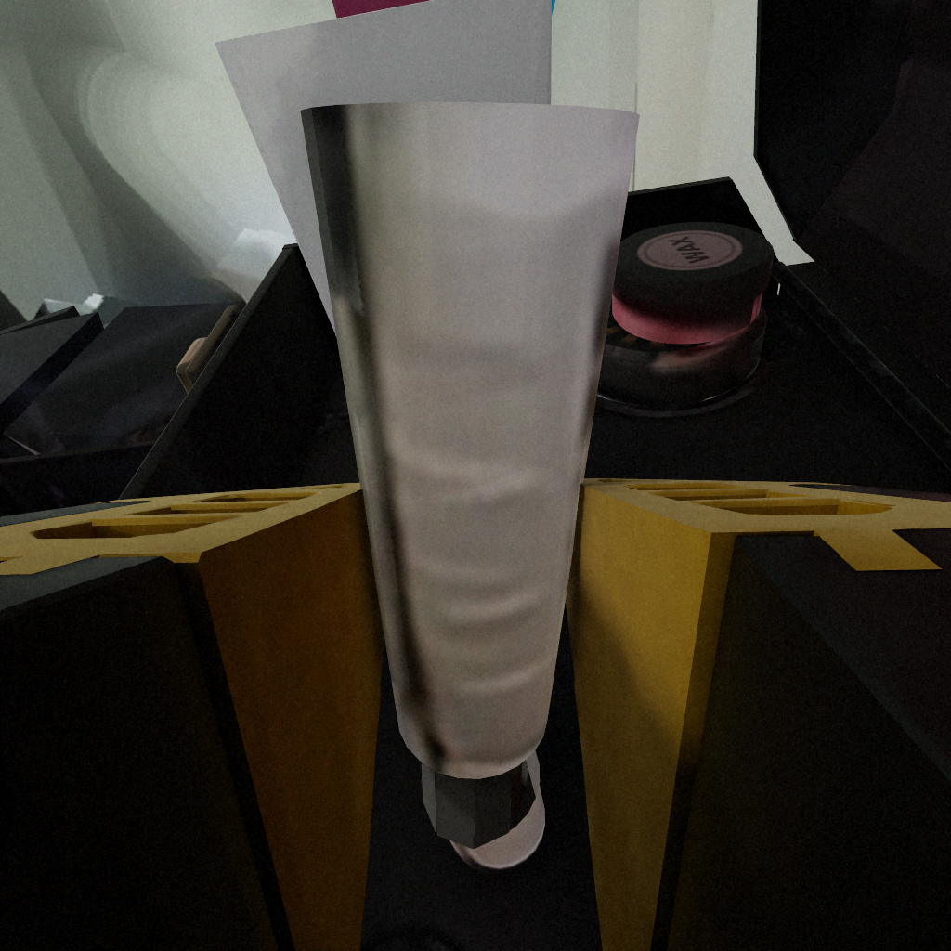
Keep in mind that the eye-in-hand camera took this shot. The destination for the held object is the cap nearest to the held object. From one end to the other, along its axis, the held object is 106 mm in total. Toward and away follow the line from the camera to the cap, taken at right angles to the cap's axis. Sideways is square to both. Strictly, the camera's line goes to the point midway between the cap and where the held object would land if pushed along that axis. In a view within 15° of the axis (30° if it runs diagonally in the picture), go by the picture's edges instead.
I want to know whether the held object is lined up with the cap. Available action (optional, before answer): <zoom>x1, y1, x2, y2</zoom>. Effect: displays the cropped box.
<zoom>220, 431, 740, 951</zoom>
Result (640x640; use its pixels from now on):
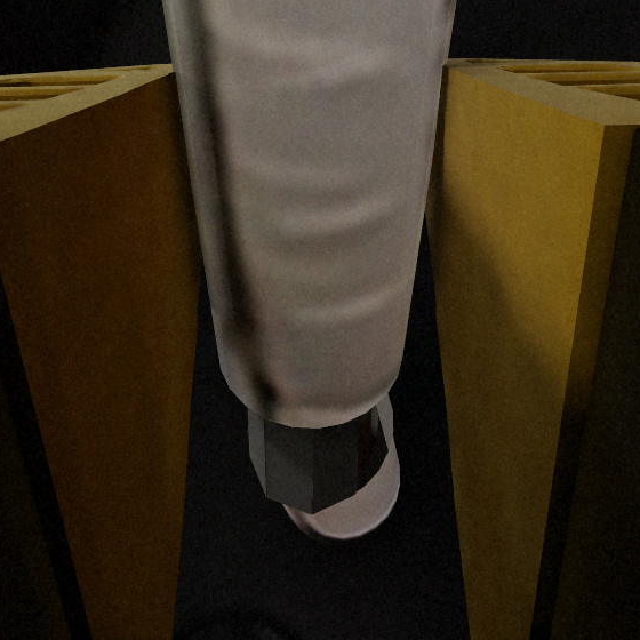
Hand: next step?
Swing the held object's tail end 13 deg left and 10 deg closer to the camera, pivoting on its bottom. Shift the held object 0.31 cm right and 0.65 cm farther from the camera. Then slide it straight in.
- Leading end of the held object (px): (309,454)
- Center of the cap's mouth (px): (319,422)
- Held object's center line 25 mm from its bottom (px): (309,333)
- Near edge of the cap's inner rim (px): (342,481)
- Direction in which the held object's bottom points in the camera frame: [0.00, 0.88, 0.47]
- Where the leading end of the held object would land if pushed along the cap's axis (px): (316,470)
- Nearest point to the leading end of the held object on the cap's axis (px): (313,404)
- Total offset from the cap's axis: 0.72 cm
